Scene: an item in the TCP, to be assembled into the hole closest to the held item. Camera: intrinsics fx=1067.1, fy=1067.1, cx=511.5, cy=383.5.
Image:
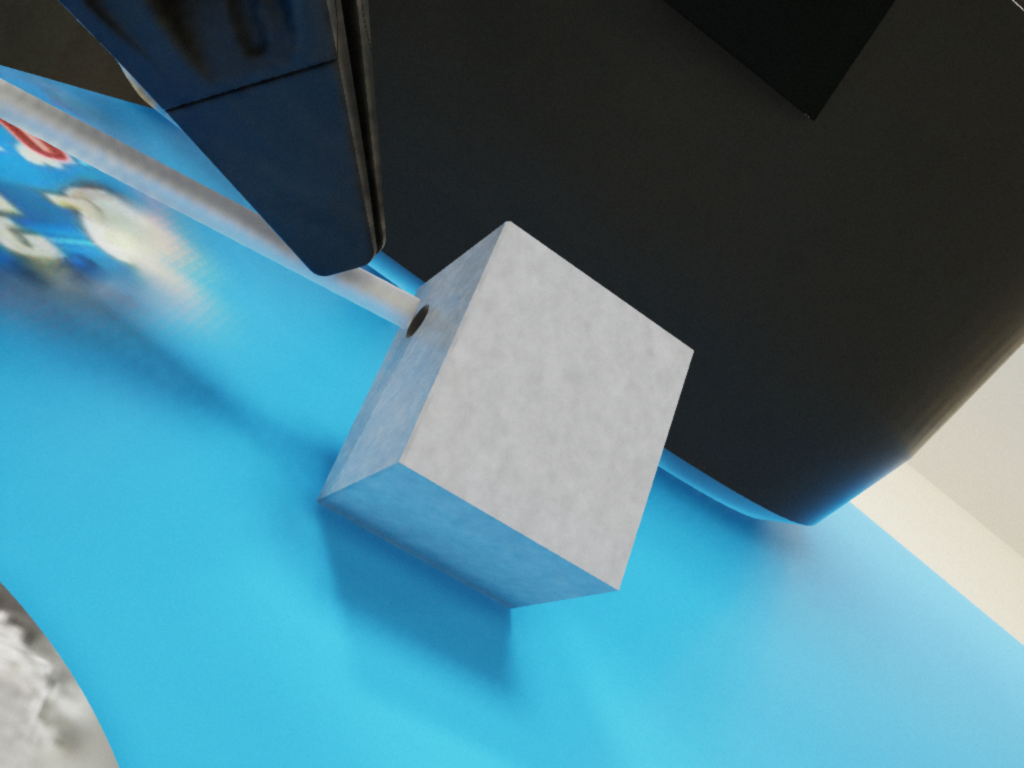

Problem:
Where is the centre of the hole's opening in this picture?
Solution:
(417, 321)
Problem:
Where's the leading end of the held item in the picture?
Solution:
(413, 314)
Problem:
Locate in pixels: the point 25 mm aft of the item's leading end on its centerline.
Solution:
(286, 247)
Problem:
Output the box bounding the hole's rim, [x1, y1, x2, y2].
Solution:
[405, 304, 429, 338]
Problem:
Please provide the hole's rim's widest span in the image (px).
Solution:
40
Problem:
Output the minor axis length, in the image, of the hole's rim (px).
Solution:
9
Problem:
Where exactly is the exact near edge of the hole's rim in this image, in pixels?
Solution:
(421, 323)
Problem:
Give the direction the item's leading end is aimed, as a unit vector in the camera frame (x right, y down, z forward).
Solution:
[0.88, 0.46, 0.11]
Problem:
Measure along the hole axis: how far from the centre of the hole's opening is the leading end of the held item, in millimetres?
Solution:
1 mm
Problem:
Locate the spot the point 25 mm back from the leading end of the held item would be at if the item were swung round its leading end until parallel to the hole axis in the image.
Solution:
(291, 236)
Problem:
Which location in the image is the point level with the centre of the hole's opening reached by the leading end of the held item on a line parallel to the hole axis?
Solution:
(417, 317)
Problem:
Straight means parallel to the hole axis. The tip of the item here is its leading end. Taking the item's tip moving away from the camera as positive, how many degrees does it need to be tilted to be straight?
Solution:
13°
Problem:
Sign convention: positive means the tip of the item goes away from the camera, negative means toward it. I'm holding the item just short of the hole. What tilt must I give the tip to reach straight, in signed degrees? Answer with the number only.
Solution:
13
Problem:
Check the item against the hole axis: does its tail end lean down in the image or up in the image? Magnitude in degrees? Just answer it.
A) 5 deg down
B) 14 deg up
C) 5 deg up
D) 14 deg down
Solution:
A
